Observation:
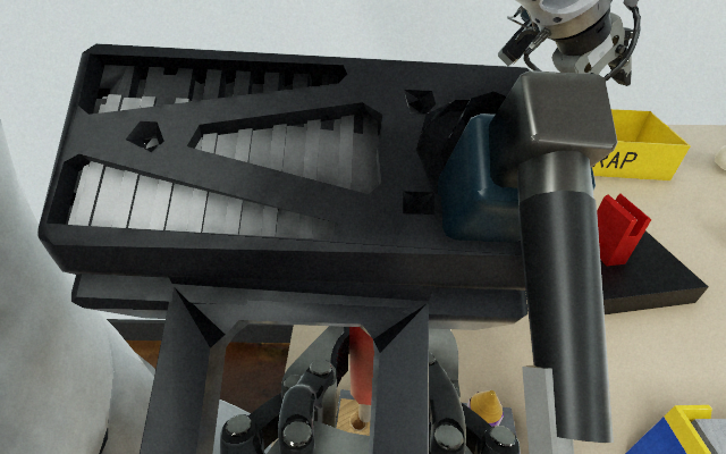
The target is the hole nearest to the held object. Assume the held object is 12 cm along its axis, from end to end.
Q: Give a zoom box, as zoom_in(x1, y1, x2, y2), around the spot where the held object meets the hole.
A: zoom_in(310, 334, 430, 454)
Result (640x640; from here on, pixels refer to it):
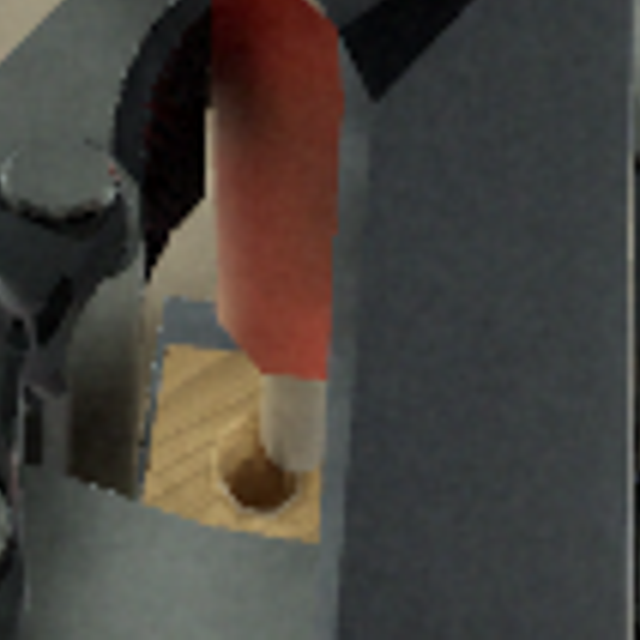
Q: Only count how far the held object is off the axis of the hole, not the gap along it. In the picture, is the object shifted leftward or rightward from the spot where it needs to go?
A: It's shifted rightward.
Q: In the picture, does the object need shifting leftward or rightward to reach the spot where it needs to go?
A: It needs shifting leftward.
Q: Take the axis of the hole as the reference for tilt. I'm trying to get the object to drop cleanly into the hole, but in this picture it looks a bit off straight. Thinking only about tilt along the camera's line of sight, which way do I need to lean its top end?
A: Away from the camera
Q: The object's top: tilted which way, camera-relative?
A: Toward the camera.
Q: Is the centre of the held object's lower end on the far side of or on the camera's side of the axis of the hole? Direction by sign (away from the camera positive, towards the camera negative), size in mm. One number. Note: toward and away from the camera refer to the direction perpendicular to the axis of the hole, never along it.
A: -8
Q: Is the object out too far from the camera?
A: No
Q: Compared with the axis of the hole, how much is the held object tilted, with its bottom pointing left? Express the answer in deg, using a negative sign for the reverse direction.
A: 0
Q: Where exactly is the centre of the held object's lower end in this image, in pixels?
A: [297, 437]
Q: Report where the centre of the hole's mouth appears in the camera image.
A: [261, 464]
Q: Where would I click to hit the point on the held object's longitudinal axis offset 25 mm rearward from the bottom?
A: [301, 353]
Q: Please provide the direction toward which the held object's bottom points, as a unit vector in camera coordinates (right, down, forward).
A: [-0.01, 0.72, 0.70]
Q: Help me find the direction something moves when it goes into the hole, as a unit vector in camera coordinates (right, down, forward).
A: [-0.01, 0.78, 0.63]
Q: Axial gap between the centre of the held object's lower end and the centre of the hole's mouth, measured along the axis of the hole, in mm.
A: 25 mm
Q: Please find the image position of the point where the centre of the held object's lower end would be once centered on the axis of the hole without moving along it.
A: [262, 369]
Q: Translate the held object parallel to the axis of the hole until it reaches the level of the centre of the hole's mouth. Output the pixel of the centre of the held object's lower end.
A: [294, 530]
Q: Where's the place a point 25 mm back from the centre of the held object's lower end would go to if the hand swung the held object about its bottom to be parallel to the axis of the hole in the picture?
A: [299, 333]
